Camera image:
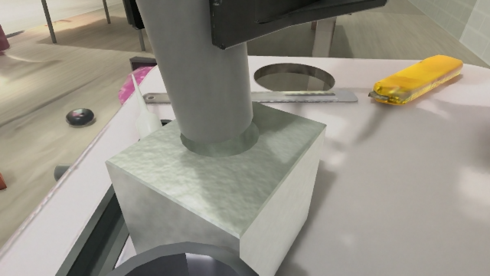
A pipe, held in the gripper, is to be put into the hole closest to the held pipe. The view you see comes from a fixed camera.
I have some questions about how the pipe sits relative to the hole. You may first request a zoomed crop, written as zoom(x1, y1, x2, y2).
zoom(130, 0, 370, 240)
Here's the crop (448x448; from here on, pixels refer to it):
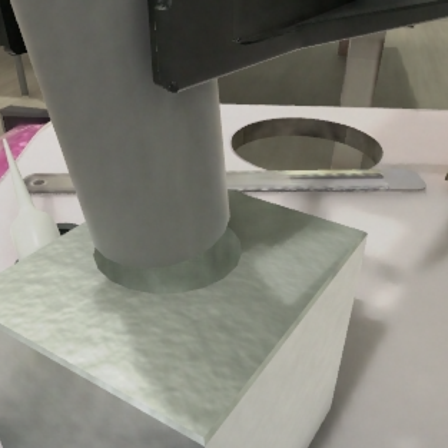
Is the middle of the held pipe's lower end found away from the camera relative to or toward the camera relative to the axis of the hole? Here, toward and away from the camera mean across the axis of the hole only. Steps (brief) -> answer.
Bottom at (159, 218), hole at (168, 247)
Gap along the axis ≈ 7.5 mm
Pushed straight in, it lands at (161, 250)
Its miss has a component of 2.3 px toward the camera
Scale that way ≈ 2.78 px/mm
Offset = 2.3 / 2.78 = 0.8 mm
Final answer: Toward
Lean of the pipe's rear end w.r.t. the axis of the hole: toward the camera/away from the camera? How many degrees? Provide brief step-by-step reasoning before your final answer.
If it were straight, the pipe would be seen about 60° from end-on
It's seen about 51° from end-on
Its rear end leans 60 - 51 = 9° toward the camera, so its bottom points away from the camera
Final answer: 9° toward
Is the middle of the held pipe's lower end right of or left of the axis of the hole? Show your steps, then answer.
Bottom at (159, 218), hole at (168, 247)
Gap along the axis ≈ 7.5 mm
Pushed straight in, it lands at (161, 250)
Its miss has a component of 7.2 px left
Scale that way ≈ 5.02 px/mm
Offset = 7.2 / 5.02 = 1.4 mm
Final answer: Left
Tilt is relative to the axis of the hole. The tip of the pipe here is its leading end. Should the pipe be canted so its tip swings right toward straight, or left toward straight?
Left
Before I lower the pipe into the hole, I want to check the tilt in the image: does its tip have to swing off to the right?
No
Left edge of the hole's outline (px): (93, 251)
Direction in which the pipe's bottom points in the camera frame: [0.09, 0.71, 0.70]
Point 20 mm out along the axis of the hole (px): (164, 155)
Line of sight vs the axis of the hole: 56°
